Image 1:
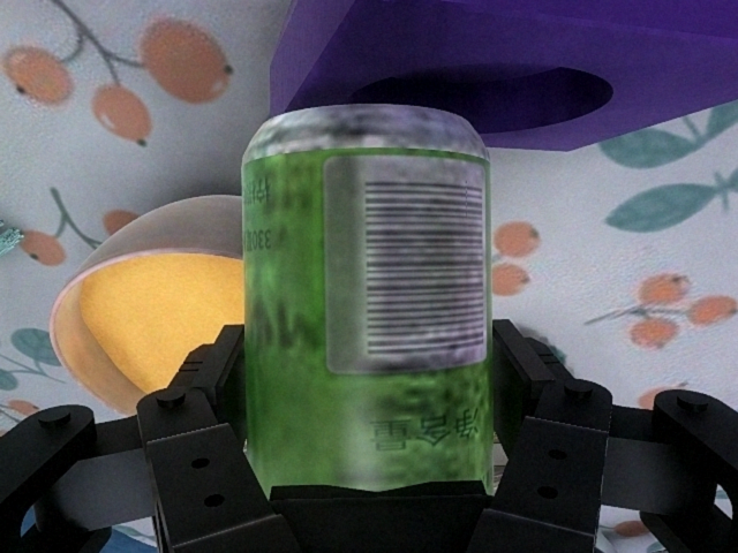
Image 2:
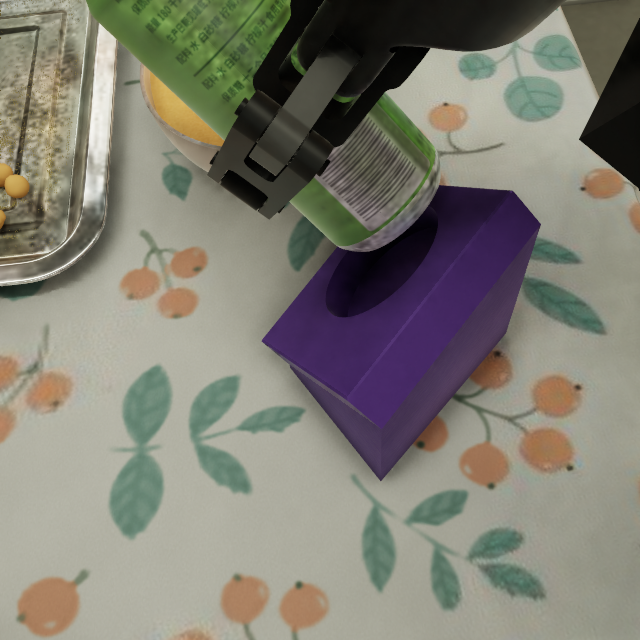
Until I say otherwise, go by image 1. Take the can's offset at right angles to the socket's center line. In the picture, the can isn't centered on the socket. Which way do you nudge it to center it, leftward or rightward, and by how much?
Rightward, 25.1 mm
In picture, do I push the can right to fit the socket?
Yes
